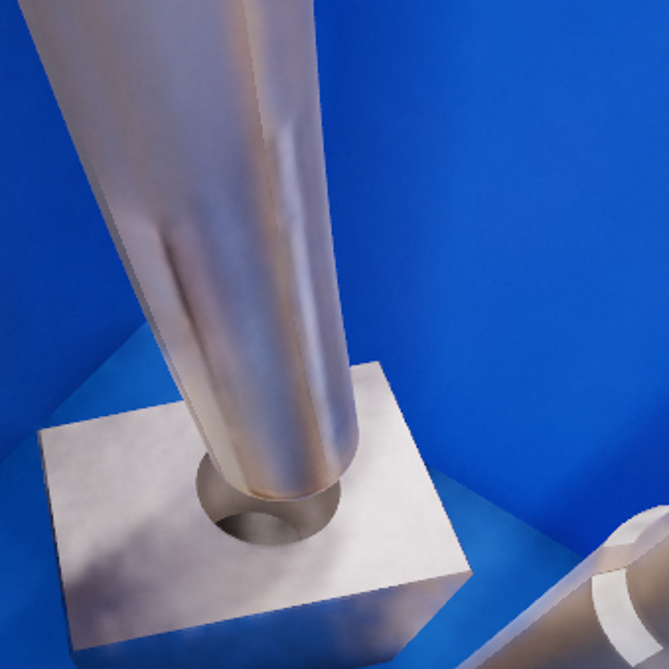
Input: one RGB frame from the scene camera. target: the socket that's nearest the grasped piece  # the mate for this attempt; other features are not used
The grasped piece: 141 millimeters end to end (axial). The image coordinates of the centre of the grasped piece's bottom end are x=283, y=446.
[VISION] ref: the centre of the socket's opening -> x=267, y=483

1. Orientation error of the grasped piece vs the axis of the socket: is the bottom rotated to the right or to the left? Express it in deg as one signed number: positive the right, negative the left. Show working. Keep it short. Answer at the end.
Bottom at x=283, y=446
50 mm back along its center line: x=197, y=91
If it were straight, that would be at x=357, y=86
The difference has a component of 158.7 px to the left
At about 13.99 px/mm, that's 158.7 / 13.99 = 11.3 mm
Its top leans asin(11.3 / 50) = 13° that way, so its bottom points to the right
So: 13

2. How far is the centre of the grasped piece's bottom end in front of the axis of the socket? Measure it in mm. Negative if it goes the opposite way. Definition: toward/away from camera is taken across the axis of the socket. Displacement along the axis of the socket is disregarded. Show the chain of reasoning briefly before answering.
Bottom at x=283, y=446, socket at x=267, y=483
Gap along the axis ≈ 11.5 mm
Pushed straight in, it lands at x=275, y=487
Its miss has a component of 1.8 px toward the viewer
Scale that way ≈ 6.19 px/mm
Offset = 1.8 / 6.19 = 0.3 mm
So: 0.3
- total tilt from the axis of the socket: 13°
